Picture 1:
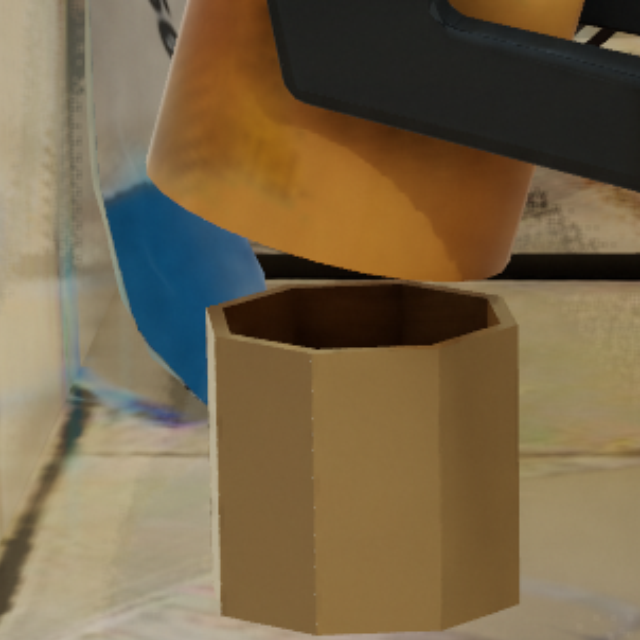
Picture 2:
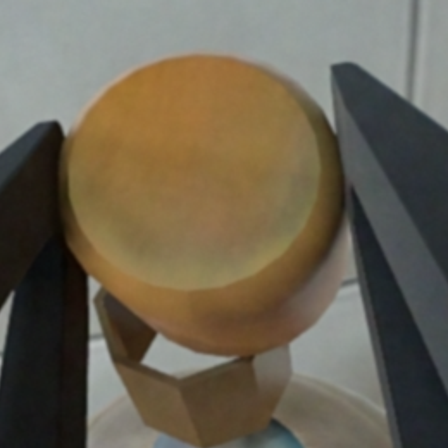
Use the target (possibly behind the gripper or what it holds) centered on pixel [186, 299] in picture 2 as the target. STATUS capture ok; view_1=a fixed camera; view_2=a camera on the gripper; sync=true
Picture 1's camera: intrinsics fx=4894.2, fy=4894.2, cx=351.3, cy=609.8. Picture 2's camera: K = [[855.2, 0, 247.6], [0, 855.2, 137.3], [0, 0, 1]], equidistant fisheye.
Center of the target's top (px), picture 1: [360, 315]
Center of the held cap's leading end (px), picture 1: [327, 211]
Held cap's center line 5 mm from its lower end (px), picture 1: [342, 159]
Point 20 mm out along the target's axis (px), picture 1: [357, 91]
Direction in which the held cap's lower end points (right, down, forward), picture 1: [-0.26, 0.90, 0.34]
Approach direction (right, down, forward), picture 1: [0.02, 0.96, 0.29]
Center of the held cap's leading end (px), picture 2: [230, 241]
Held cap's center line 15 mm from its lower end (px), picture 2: [218, 206]
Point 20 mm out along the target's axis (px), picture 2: [162, 222]
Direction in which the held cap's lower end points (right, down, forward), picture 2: [0.08, 0.41, 0.91]
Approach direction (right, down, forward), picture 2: [0.09, 0.65, 0.75]
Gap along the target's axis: 7.6 mm
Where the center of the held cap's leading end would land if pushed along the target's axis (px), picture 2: [235, 270]
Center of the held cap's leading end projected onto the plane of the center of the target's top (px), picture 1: [329, 294]

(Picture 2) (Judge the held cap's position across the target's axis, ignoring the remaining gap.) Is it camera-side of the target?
No.

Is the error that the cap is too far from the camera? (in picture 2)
Yes

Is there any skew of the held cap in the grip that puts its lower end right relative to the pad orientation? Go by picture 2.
No

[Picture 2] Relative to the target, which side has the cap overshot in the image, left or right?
Right

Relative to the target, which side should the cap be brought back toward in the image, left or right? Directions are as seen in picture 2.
Left

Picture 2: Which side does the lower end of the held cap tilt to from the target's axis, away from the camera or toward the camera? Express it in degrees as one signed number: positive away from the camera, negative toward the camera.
16

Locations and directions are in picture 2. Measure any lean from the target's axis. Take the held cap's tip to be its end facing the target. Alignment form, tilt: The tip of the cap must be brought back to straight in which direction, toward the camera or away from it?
The tip must be brought back 16° toward the camera.
